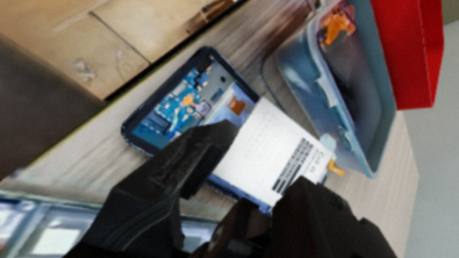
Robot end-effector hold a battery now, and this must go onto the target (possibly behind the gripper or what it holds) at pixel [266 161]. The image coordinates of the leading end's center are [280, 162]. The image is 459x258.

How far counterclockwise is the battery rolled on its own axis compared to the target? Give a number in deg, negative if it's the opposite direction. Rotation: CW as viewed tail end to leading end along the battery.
1

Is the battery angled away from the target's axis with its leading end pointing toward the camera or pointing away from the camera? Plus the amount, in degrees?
21° away

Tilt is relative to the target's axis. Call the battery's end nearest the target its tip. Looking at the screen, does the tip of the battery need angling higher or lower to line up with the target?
Lower
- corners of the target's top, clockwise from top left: [108, 135], [208, 38], [328, 171], [303, 236]
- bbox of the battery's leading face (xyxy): [206, 94, 335, 221]
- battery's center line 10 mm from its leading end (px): [284, 163]
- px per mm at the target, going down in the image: 1.2
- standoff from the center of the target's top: 17 mm
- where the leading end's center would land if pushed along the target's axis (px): [266, 161]
